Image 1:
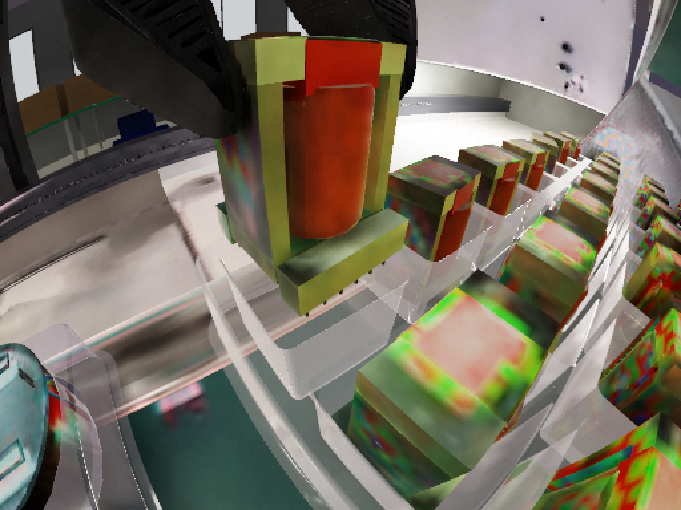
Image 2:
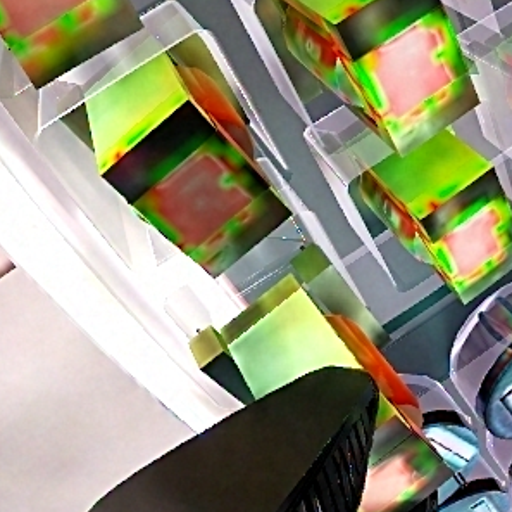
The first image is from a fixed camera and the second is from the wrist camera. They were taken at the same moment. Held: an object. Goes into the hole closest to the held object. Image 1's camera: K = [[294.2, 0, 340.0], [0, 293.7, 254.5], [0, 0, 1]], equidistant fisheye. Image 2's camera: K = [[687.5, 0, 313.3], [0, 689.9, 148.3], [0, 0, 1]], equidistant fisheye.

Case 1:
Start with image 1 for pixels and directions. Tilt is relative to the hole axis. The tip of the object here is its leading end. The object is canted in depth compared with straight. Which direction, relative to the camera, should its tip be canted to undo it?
Toward the camera
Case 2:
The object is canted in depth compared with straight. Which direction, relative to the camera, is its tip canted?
Away from the camera
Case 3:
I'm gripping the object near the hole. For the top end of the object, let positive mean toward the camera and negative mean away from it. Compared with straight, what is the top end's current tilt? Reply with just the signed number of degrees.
3
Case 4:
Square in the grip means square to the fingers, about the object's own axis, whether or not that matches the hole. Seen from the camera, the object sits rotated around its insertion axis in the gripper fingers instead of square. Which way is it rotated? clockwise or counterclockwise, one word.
counterclockwise
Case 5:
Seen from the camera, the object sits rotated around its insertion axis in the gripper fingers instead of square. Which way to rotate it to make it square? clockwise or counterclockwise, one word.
clockwise
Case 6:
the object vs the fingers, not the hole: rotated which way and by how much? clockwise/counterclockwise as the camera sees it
counterclockwise, 5°
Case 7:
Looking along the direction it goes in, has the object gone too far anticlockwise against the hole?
Yes
